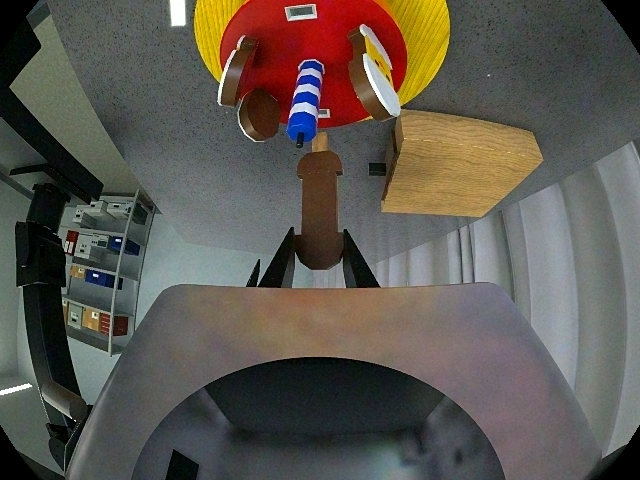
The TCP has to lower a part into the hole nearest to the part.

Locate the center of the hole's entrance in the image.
[318, 113]

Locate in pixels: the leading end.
[320, 132]

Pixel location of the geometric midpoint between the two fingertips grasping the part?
[319, 235]

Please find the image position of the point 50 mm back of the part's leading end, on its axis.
[320, 208]

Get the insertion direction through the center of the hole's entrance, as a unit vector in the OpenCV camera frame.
[0.06, -0.95, 0.29]

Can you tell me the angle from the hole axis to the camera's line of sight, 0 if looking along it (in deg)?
45 deg

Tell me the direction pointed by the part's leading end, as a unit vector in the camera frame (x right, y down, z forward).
[0.00, -0.98, 0.18]

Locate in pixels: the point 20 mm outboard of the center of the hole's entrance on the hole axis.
[316, 136]

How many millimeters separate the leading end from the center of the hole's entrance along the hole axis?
15.0 mm

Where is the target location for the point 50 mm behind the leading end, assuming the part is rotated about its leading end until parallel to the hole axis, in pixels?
[314, 204]

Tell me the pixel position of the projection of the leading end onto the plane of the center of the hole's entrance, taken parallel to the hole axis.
[321, 116]

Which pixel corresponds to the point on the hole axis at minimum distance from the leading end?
[317, 130]

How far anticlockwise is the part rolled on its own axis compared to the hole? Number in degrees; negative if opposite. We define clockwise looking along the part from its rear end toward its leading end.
7

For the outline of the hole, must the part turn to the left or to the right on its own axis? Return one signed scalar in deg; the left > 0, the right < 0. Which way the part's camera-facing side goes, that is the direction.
-7

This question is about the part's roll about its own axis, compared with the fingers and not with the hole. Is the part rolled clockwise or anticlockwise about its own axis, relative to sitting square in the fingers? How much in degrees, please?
anticlockwise, 14 deg

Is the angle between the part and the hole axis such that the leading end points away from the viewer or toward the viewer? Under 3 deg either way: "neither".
toward

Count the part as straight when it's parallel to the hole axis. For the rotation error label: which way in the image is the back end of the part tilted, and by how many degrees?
Right, 4°

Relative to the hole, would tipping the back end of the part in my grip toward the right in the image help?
No

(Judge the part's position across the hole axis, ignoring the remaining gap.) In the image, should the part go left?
Yes

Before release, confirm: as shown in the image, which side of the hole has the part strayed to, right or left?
Right
